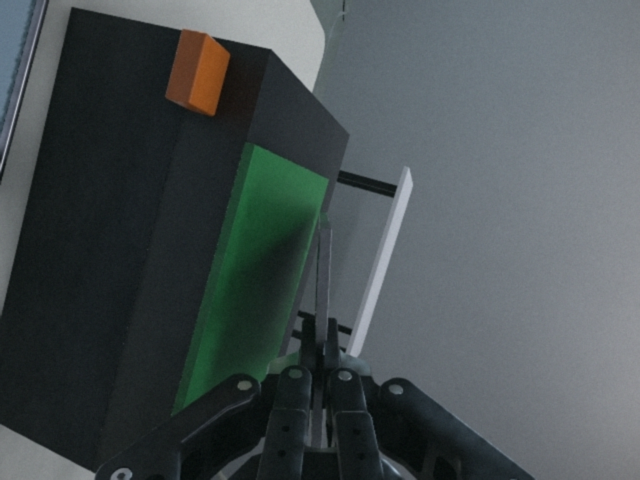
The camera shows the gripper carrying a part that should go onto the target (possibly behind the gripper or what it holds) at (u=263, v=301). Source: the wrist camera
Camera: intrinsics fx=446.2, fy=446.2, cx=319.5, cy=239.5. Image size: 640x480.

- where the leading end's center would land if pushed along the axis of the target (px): [262, 305]
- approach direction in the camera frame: [-0.92, -0.29, 0.24]
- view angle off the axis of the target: 72°

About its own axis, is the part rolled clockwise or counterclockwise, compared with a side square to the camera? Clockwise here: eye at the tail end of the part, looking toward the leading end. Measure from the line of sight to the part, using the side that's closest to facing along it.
counterclockwise

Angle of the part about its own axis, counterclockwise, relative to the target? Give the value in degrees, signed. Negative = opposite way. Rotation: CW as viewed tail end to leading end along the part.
3
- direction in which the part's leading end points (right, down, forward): [-1.00, -0.04, -0.01]

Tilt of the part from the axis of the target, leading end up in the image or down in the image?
down
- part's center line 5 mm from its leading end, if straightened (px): [323, 327]

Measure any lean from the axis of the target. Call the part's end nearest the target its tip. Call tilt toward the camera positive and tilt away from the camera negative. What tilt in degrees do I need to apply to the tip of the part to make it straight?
-11°

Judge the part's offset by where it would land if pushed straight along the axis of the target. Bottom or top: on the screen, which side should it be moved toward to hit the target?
top
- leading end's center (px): [314, 324]
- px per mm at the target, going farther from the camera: 0.5
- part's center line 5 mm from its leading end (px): [323, 325]
